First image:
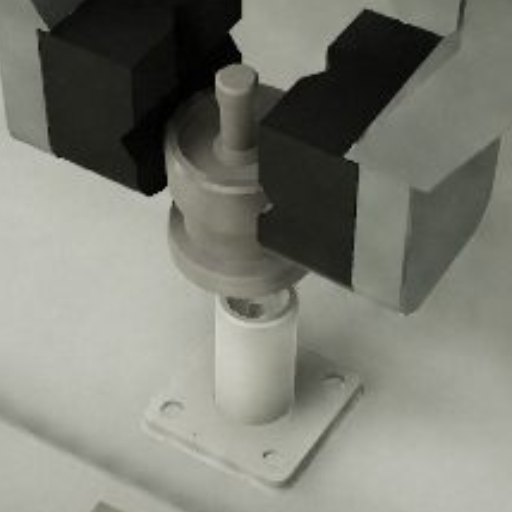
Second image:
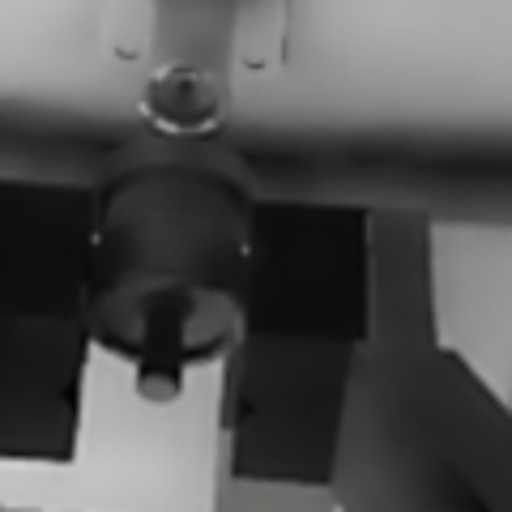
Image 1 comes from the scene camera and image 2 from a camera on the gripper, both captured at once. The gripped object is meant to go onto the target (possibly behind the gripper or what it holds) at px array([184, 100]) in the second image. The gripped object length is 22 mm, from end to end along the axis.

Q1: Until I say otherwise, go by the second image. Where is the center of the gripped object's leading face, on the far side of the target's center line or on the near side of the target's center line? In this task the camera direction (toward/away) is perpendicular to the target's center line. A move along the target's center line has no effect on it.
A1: far side
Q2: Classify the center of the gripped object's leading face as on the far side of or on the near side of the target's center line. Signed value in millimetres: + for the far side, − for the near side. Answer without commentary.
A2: 2
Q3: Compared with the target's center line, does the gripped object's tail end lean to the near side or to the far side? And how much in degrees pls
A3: 7.1° to the far side
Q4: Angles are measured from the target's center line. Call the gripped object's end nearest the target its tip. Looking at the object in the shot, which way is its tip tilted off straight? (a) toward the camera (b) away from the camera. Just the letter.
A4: a
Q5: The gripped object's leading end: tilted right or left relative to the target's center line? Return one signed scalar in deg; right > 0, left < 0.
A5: -1.1
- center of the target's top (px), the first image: [256, 295]
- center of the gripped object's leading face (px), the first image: [246, 240]
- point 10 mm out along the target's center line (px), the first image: [259, 222]
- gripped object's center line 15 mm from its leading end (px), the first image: [240, 132]
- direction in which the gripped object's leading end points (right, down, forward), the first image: [0.00, 0.63, 0.78]
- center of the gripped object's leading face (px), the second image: [176, 189]
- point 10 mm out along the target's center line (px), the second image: [176, 172]
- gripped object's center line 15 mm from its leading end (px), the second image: [164, 325]
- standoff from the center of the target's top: 10 mm
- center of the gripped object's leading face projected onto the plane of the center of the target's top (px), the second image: [183, 121]
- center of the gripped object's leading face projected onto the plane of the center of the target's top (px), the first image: [244, 309]
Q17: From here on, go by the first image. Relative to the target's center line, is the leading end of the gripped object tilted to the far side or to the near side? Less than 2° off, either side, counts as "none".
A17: far side
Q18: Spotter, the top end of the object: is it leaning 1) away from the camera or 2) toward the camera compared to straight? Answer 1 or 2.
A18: 2
